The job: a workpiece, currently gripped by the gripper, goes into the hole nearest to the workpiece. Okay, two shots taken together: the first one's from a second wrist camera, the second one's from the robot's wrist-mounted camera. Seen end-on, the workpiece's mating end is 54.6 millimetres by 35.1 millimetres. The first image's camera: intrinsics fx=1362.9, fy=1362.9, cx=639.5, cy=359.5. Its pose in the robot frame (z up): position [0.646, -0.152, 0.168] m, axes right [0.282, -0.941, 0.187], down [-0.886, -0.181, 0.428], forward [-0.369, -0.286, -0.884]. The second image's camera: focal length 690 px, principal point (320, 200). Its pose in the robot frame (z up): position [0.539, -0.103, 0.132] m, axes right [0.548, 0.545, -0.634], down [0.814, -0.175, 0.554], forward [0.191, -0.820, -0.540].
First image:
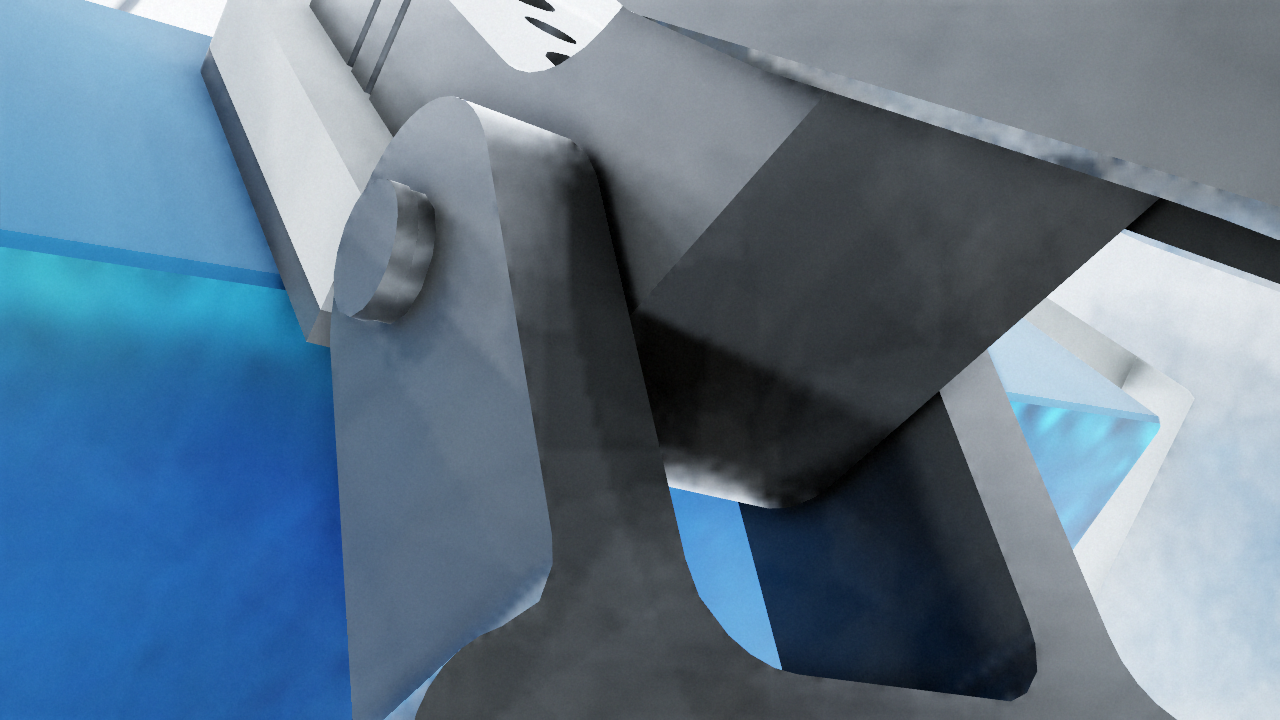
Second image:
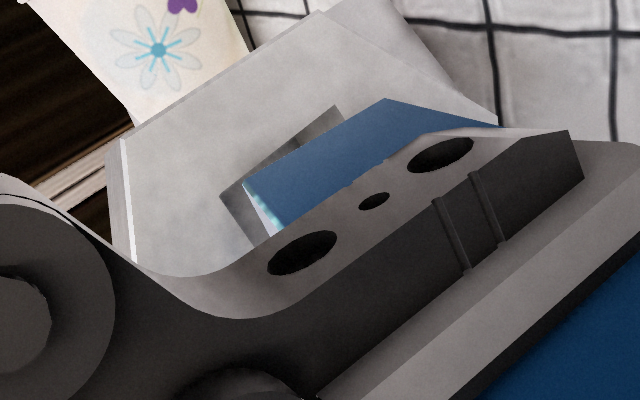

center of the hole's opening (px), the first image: (976, 531)
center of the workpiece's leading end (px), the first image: (900, 529)
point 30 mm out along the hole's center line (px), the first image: (759, 529)
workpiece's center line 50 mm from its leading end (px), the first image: (572, 529)
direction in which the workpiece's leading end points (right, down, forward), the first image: [0.69, 0.09, 0.72]
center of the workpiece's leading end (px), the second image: (362, 243)
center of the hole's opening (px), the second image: (341, 242)
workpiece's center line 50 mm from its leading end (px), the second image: (465, 336)
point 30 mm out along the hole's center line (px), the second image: (403, 246)
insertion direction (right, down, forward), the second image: [-0.37, 0.03, 0.93]
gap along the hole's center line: 11 mm
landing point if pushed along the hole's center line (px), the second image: (342, 241)
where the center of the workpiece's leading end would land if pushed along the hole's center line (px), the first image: (974, 530)
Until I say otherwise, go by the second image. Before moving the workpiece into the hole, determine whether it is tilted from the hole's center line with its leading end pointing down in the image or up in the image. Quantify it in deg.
up, 16 degrees
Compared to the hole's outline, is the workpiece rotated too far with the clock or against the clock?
with
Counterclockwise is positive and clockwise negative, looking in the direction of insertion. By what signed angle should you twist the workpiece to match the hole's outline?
+5°
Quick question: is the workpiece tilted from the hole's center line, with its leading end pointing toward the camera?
no
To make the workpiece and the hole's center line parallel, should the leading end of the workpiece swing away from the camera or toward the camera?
toward
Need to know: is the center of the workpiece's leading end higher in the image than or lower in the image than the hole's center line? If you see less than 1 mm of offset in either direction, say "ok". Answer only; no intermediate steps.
ok
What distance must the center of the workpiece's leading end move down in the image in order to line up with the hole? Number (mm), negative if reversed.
0
